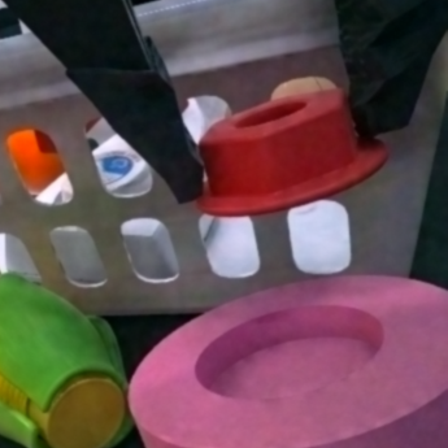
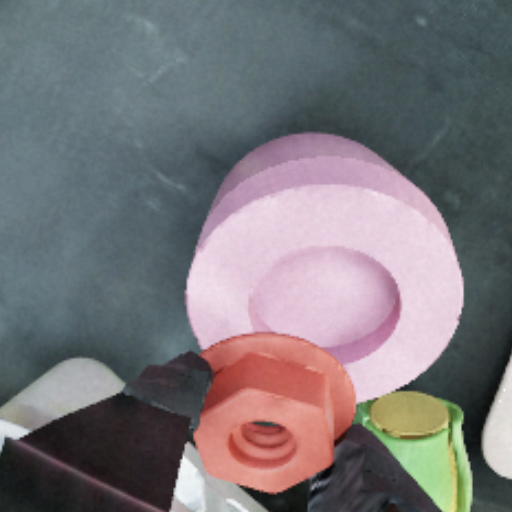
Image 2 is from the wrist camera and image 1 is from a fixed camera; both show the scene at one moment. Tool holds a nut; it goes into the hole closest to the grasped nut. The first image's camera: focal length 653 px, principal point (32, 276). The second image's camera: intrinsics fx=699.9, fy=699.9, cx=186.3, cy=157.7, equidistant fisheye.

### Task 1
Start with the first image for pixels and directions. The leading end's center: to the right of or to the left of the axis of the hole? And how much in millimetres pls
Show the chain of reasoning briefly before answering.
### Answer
Leading end at (286, 180), hole at (283, 348)
Gap along the axis ≈ 30.5 mm
Pushed straight in, it lands at (330, 322)
Its miss has a component of 51.9 px to the right
Scale that way ≈ 5.43 px/mm
Offset = 51.9 / 5.43 = 9.6 mm
=> 9.6 mm right
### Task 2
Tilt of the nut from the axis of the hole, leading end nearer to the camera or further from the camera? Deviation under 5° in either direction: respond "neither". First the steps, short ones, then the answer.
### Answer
If it were straight, the nut would be seen about 76° from end-on
It's seen about 73° from end-on
Its back end leans 76 - 73 = 3° nearer to the camera, so its leading end points further from the camera
=> neither
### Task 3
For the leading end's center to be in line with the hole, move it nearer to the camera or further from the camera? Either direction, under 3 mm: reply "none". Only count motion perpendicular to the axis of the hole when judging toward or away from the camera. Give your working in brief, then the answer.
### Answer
The first image: leading end at (286, 180), hole at (283, 348)
The second image: leading end at (267, 400), hole at (324, 310)
Let g be the gap along the axis, d the offset away from the first image's camera, and s the offset to the right in the first image
s ≈ 9.5 mm
In the first image it looks 29.7 mm out along the axis: 0.89 g + 0.45 d - 0.02 s = 29.7
In the second image it looks -11.2 mm across the axis (right is positive): -0.61 d - 0.79 s = -11.2
Solving: g = 30.5 mm, d = 6.1 mm
=> nearer
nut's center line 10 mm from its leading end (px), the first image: (273, 129)
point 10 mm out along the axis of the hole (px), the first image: (268, 302)
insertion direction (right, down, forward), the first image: [0.38, 0.89, 0.24]
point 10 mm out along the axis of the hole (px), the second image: (324, 338)
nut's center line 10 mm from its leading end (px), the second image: (263, 435)
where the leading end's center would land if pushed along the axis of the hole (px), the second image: (275, 307)
